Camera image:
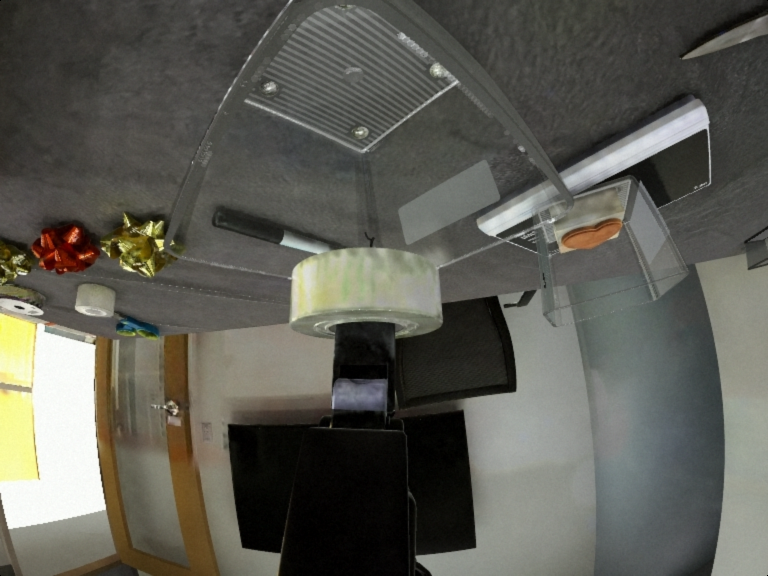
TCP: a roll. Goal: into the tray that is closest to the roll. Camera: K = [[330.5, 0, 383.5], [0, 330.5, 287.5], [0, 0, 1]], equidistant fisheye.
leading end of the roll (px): (365, 277)
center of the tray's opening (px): (366, 223)
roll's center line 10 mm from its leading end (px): (365, 303)
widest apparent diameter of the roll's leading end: 147 px
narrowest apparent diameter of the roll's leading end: 52 px
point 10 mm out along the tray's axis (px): (369, 255)
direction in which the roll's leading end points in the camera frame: [-0.03, -0.95, 0.31]
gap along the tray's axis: 6 mm
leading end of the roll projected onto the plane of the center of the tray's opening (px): (364, 263)

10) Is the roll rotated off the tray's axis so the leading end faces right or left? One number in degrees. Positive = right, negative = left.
4

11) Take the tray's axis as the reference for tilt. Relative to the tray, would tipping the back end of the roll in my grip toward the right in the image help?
Yes

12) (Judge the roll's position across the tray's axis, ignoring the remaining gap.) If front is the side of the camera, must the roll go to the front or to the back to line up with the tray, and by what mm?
To the front, 30 mm.

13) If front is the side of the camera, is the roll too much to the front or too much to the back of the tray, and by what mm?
Too much to the back, 30 mm.

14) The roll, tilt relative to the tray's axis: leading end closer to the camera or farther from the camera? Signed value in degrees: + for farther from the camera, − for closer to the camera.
0

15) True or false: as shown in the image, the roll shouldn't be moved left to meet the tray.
True

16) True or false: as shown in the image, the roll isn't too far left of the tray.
False
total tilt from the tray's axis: 4 degrees
